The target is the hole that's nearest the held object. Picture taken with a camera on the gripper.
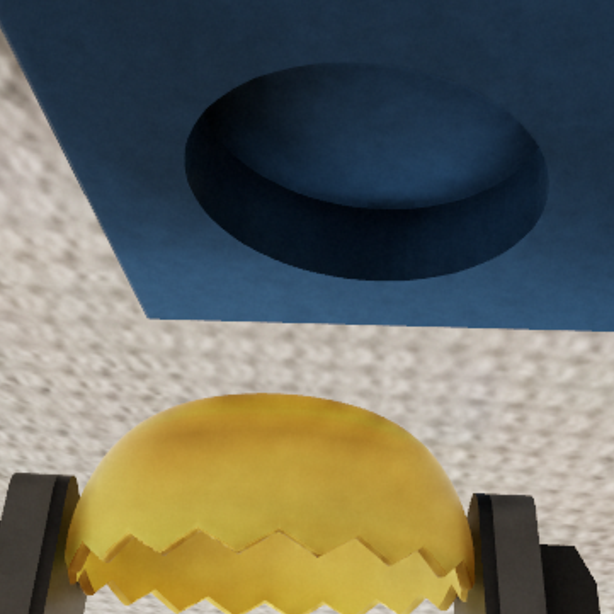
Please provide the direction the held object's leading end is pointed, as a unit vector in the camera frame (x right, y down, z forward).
[0.03, -0.97, 0.24]
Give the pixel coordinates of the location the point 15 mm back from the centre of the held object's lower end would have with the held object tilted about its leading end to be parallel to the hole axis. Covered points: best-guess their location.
(263, 538)
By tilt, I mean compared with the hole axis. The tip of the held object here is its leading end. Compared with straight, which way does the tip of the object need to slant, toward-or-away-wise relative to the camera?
Away from the camera
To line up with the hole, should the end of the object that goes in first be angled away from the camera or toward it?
away
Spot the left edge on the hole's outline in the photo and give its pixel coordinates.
(184, 164)
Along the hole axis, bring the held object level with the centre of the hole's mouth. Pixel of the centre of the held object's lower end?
(307, 181)
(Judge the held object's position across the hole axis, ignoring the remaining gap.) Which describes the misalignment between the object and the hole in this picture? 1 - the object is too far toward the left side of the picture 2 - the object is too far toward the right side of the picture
1
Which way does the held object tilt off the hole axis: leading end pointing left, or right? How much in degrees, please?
4 degrees left
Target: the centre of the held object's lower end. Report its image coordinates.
(277, 422)
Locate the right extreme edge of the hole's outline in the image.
(545, 207)
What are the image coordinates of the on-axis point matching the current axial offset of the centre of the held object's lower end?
(339, 427)
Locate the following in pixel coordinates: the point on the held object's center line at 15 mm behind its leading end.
(272, 542)
